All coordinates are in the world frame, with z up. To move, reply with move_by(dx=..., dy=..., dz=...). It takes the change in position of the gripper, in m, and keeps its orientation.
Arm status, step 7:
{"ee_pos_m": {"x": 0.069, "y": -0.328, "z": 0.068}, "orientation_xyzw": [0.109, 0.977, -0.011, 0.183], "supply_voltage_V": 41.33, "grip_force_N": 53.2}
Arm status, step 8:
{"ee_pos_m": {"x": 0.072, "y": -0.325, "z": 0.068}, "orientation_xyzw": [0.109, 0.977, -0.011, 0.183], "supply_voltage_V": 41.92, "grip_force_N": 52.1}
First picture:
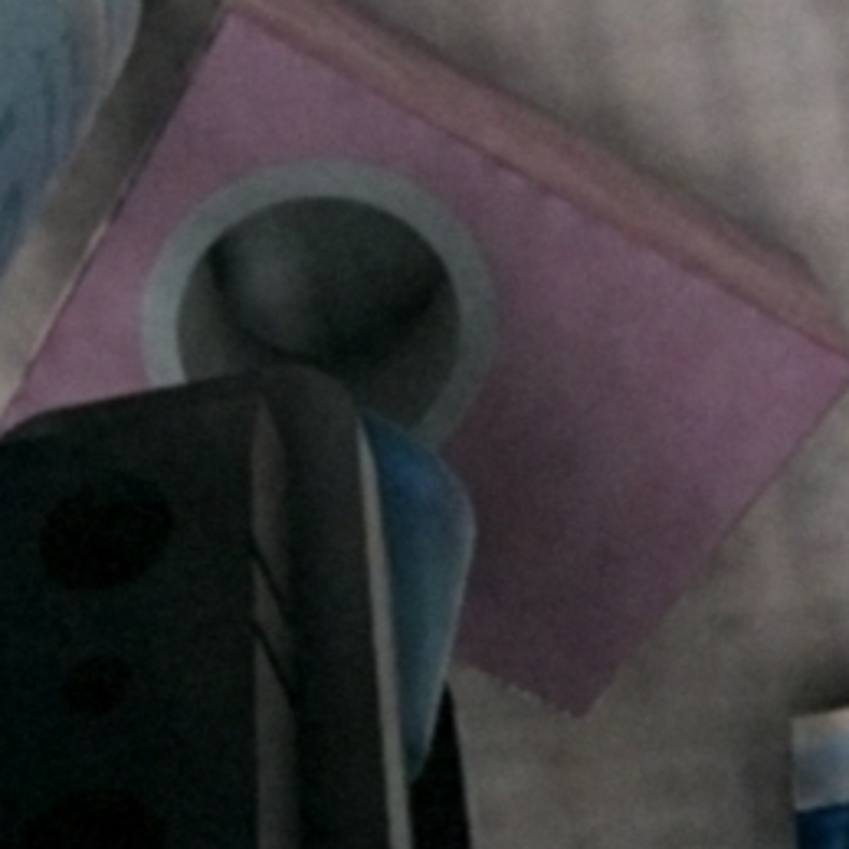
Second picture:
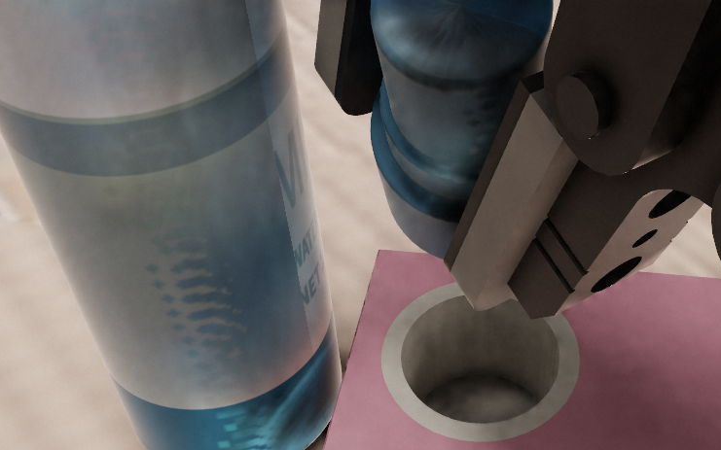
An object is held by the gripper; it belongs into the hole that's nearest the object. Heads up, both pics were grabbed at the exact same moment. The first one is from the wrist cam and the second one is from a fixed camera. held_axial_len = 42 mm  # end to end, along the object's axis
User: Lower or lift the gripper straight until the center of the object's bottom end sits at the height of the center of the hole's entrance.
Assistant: move_by(dx=0.000, dy=0.000, dz=-0.032)
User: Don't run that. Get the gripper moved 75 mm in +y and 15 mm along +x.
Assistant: move_by(dx=0.015, dy=0.075, dz=0.000)
